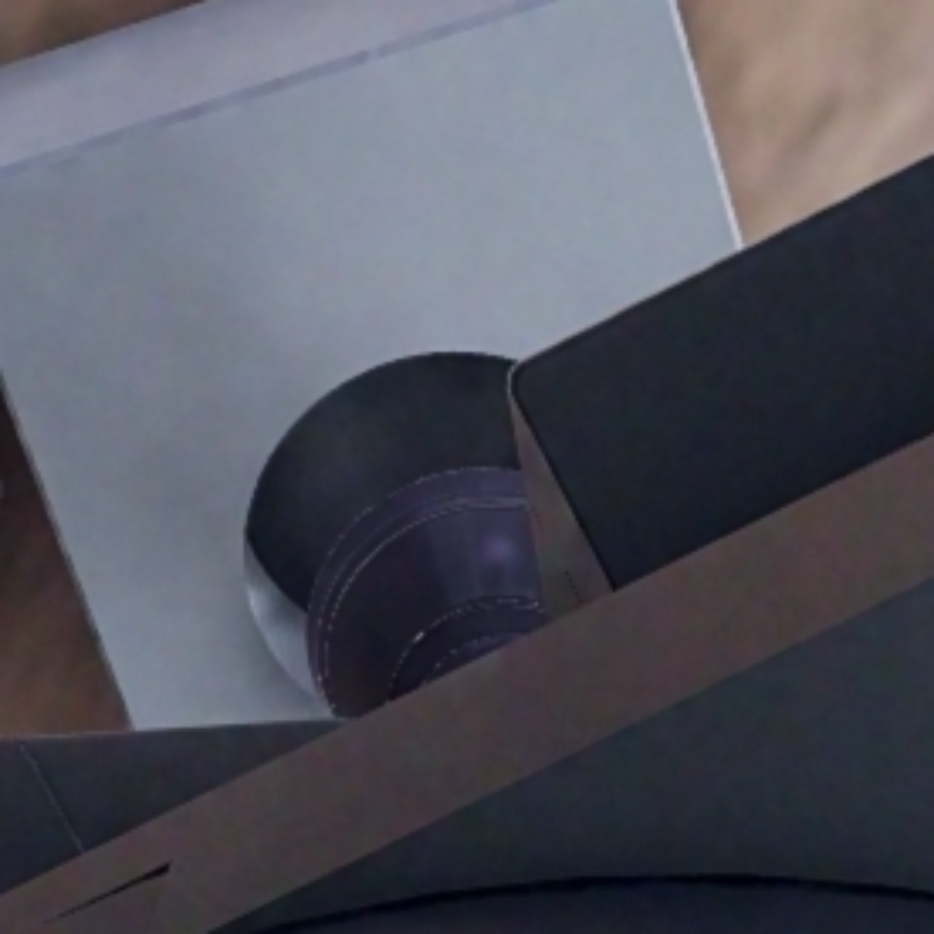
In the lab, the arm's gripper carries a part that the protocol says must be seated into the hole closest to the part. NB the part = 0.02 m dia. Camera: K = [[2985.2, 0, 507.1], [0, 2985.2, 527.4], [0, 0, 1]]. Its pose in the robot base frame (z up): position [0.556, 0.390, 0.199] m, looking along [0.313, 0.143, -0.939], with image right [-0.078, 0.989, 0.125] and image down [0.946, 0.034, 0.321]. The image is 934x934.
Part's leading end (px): [477, 627]
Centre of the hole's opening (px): [449, 550]
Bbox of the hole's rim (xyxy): [244, 352, 652, 739]
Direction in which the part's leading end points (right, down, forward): [-0.13, -0.37, 0.92]
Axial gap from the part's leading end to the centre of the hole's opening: 3.1 mm
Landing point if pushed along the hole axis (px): [471, 609]
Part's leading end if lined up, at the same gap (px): [455, 568]

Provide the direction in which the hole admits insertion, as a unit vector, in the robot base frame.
[0.00, 0.00, -1.00]

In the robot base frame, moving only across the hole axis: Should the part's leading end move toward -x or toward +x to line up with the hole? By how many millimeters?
-x, 3.6 mm

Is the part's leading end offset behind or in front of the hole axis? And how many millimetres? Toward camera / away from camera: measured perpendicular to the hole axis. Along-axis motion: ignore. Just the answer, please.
Behind, 4.0 mm

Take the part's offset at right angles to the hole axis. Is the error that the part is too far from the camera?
Yes

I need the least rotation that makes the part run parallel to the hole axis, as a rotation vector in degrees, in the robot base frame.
[1, -3, 0]

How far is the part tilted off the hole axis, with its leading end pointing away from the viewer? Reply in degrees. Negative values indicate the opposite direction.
-3
